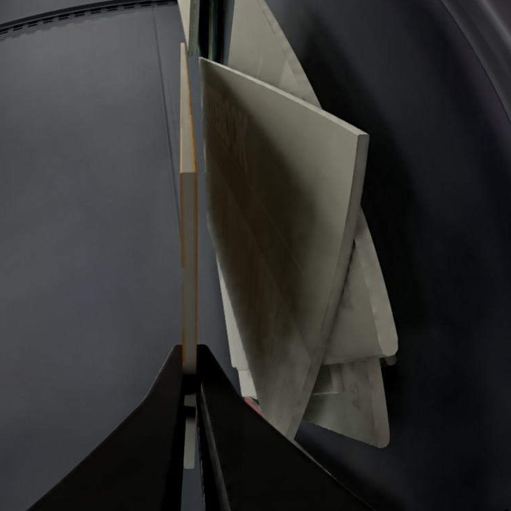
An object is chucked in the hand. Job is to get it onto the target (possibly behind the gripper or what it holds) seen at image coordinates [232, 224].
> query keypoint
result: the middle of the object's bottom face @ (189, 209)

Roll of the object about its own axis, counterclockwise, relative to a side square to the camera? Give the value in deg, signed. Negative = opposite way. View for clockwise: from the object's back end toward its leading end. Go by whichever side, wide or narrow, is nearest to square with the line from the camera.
-32.3
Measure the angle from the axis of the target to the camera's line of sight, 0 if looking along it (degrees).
79.5 degrees
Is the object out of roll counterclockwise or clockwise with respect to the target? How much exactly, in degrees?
Clockwise, 4.1 degrees
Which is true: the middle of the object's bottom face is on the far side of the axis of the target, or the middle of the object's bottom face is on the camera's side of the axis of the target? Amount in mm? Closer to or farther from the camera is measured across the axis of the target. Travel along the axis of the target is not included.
Hard to tell from this view: somewhere between 13.0 mm to the camera's side and 1.0 mm to the camera's side. I'd look again from closer, or from another side.
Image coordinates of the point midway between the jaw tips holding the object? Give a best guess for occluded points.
(190, 359)
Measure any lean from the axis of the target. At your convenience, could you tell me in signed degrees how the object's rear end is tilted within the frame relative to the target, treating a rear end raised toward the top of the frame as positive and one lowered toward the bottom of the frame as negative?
+5.4°
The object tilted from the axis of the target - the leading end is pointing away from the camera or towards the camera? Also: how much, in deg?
Towards, 3.2 degrees
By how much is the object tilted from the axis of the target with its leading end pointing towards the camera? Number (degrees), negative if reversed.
3.2
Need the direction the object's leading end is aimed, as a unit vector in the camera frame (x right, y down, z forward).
[1.00, -0.02, -0.02]
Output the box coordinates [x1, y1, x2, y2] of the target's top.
[198, 77, 343, 465]
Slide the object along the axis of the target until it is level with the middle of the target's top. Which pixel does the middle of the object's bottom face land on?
(232, 205)
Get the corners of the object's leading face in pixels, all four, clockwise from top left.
(184, 42), (197, 172), (194, 468), (188, 216)
